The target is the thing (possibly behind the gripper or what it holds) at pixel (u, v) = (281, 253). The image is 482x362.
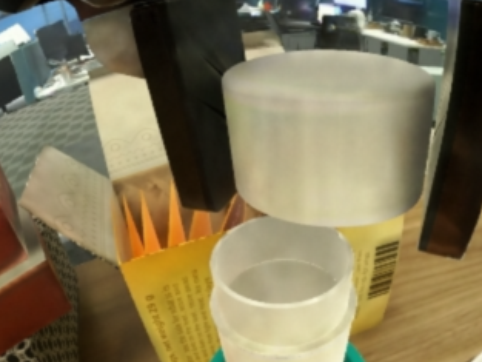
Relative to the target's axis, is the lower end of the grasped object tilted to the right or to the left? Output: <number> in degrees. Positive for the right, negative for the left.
0.7
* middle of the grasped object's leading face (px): (329, 174)
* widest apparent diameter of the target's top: 145 px
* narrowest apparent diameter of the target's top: 92 px
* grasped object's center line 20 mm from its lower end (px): (327, 63)
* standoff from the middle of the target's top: 18.0 mm
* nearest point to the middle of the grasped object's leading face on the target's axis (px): (276, 175)
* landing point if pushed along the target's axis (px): (326, 253)
